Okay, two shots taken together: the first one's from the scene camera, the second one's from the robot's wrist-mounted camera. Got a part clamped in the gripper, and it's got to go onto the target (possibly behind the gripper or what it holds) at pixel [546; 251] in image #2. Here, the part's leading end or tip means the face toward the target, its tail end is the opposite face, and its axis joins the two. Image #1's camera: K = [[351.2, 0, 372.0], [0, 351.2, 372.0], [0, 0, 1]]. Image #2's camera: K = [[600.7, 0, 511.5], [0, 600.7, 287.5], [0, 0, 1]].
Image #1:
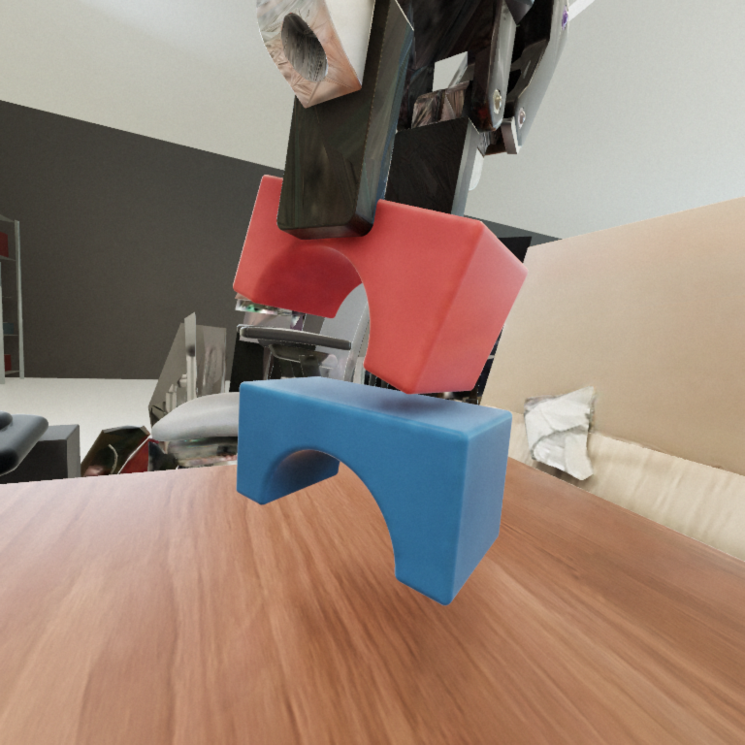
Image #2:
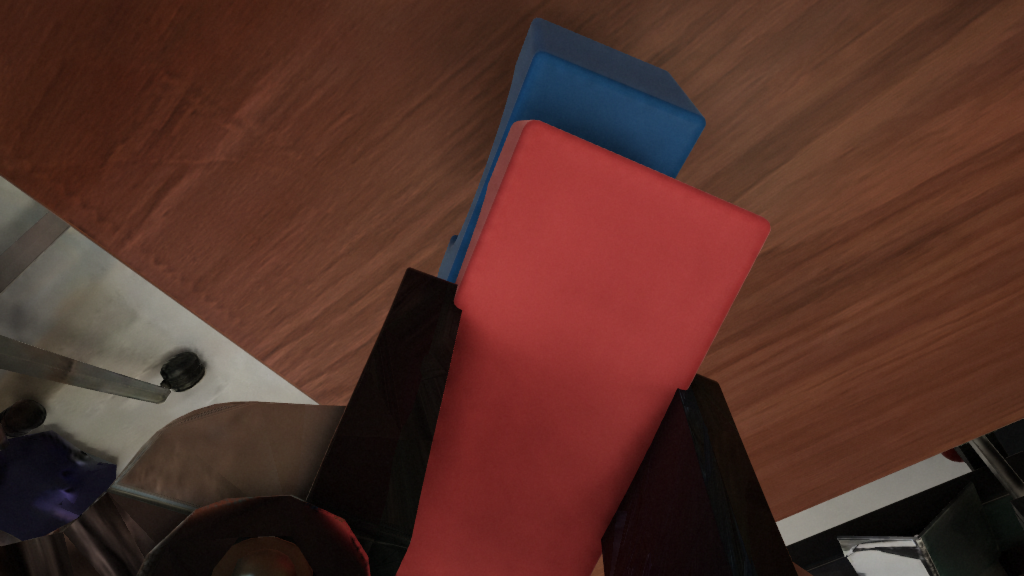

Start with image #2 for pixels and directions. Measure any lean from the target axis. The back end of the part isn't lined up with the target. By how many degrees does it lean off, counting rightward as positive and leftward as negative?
+5°

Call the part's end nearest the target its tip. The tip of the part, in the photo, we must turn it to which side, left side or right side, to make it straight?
right

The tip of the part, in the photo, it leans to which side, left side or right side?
left

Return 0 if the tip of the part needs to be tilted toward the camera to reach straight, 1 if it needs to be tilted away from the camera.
0

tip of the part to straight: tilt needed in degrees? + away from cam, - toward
-18°

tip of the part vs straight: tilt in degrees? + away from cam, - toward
+18°

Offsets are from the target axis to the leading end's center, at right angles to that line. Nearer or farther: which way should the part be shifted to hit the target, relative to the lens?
Nearer

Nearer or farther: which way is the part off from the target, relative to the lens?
Farther

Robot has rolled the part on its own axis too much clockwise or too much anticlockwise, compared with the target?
clockwise

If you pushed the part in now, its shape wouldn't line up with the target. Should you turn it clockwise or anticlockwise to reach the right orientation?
Turn it anticlockwise.

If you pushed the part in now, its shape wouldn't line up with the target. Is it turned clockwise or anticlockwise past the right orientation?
It's turned clockwise past it.

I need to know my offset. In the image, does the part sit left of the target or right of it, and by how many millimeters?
Left of it, 3.8 mm

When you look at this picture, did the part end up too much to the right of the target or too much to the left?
left

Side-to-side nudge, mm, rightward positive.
3.8 mm
